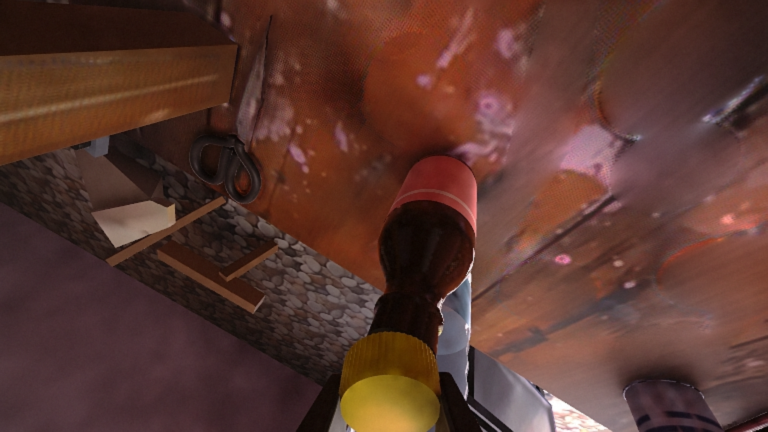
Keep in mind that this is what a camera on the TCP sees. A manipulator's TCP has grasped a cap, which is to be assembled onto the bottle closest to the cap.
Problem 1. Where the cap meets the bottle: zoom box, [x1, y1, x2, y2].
[340, 290, 480, 430]
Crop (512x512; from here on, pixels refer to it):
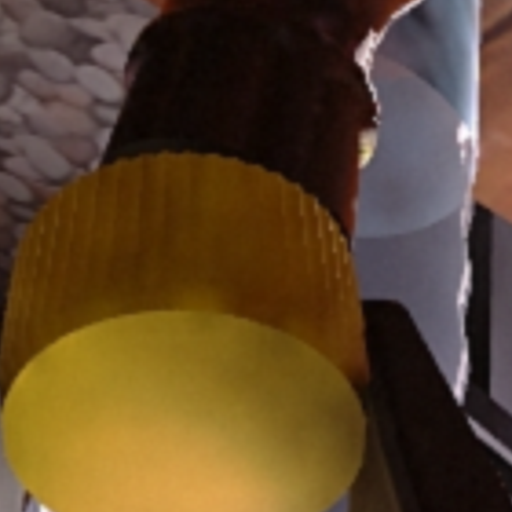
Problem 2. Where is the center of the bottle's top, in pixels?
x=218, y=223
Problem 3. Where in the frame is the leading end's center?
x=183, y=281
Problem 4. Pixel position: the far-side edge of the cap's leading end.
x=164, y=394
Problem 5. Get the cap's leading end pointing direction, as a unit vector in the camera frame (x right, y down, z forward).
[0.03, -0.38, 0.93]
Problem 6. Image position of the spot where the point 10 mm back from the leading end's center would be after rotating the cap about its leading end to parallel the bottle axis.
x=153, y=398
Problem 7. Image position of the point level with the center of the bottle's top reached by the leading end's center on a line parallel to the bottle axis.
x=198, y=226
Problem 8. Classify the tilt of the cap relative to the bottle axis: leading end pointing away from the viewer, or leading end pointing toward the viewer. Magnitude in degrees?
14° away
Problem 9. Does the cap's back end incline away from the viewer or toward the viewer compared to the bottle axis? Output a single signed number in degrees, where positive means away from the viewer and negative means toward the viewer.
-14
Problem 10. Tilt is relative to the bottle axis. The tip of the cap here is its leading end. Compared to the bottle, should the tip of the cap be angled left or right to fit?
Right.
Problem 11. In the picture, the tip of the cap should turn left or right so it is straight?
right
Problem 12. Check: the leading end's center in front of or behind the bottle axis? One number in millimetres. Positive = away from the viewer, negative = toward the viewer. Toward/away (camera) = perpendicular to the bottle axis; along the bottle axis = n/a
1.6
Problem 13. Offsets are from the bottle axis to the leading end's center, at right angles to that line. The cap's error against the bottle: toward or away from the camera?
Away
